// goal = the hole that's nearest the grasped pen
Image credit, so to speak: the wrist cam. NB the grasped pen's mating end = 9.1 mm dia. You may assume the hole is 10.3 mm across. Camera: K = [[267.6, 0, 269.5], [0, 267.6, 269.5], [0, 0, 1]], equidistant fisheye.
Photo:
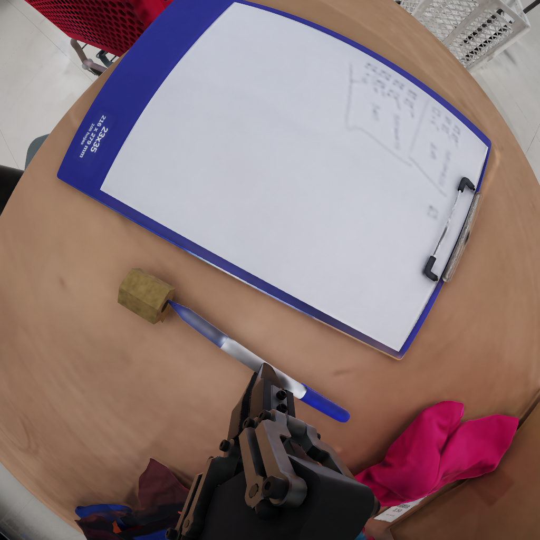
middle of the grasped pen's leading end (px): [167, 300]
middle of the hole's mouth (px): [164, 306]
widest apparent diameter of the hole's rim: 15 px
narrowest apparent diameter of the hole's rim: 3 px
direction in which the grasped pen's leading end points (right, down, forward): [-0.81, -0.59, -0.04]
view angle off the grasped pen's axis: 79°
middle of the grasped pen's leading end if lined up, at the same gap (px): [165, 306]
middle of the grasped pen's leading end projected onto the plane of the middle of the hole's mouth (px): [167, 299]
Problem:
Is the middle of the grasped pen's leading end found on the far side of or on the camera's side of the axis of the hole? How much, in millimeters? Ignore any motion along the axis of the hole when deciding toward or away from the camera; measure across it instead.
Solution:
Unclear from this view: probably between 10.0 mm to the camera's side and 4.0 mm to the far side. I'd look again from closer, or from another side.
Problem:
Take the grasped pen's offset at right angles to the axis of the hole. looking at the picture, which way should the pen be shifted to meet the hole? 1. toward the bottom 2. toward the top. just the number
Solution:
1
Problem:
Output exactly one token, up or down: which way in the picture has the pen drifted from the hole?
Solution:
up
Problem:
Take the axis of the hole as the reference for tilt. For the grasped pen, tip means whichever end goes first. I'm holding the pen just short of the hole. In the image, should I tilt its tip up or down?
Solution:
Down
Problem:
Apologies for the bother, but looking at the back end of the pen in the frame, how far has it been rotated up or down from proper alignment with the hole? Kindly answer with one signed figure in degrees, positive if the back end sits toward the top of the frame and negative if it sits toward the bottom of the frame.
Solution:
-9°
